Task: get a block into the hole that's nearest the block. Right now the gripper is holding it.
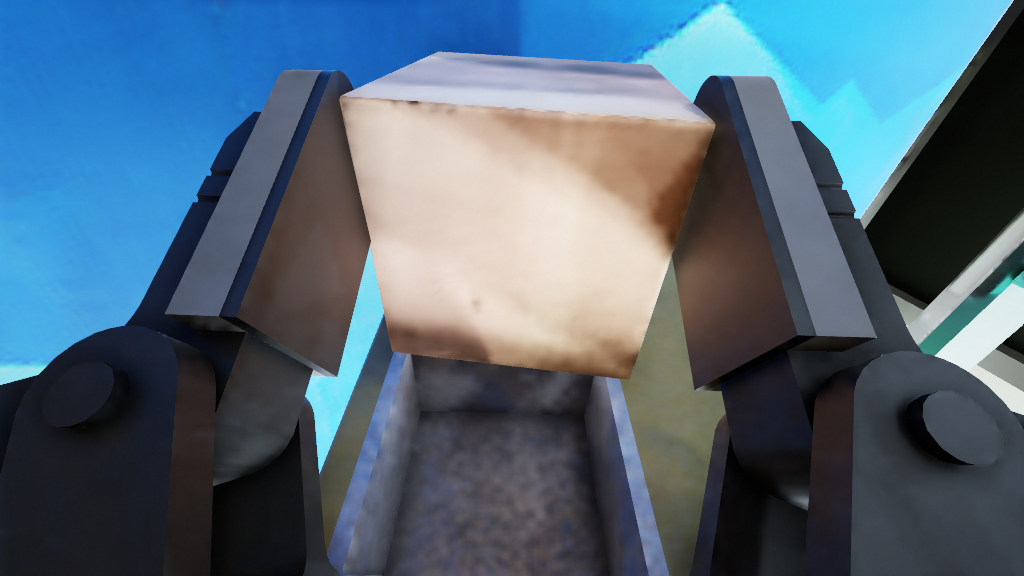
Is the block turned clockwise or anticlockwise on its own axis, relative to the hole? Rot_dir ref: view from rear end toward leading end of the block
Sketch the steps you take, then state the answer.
Across its leading end, its midline runs from (425, 283) to (618, 303)
Matched to the hole, that would run from (423, 289) to (617, 297)
So it's rolled about 6° clockwise
Answer: clockwise

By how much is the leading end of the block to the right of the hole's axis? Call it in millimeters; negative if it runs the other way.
2.7

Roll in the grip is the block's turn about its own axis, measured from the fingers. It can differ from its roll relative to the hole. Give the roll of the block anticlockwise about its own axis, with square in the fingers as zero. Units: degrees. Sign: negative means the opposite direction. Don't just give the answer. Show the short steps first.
Across its leading end, its midline runs from (425, 283) to (618, 303)
Square in the fingers, that would run from (424, 287) to (617, 299)
So it's rolled about 4° clockwise
Answer: -4

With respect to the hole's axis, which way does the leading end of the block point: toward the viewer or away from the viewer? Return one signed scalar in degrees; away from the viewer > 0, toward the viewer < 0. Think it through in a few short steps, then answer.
Leading end at (520, 293)
30 mm back along its center line: (528, 178)
If it were straight, that would be at (527, 179)
The difference has a component of 1.0 px away from the viewer
At about 1.96 px/mm, that's 1.0 / 1.96 = 0.5 mm
Its rear end leans asin(0.5 / 30) = 1° that way, so its leading end points toward the viewer
Answer: -1

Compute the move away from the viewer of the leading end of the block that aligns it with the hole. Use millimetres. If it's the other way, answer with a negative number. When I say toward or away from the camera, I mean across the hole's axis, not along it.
-29.8

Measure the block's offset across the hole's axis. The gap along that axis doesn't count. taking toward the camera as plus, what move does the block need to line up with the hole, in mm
+29.8 mm

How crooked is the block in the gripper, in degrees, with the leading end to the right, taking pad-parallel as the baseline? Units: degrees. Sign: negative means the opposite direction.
-2

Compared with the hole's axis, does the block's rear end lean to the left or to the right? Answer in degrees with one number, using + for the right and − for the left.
0
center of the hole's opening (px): (501, 436)
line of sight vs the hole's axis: 31°
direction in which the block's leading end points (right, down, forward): [-0.04, 0.79, 0.61]
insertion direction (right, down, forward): [-0.04, 0.78, 0.62]
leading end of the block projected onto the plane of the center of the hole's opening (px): (517, 338)
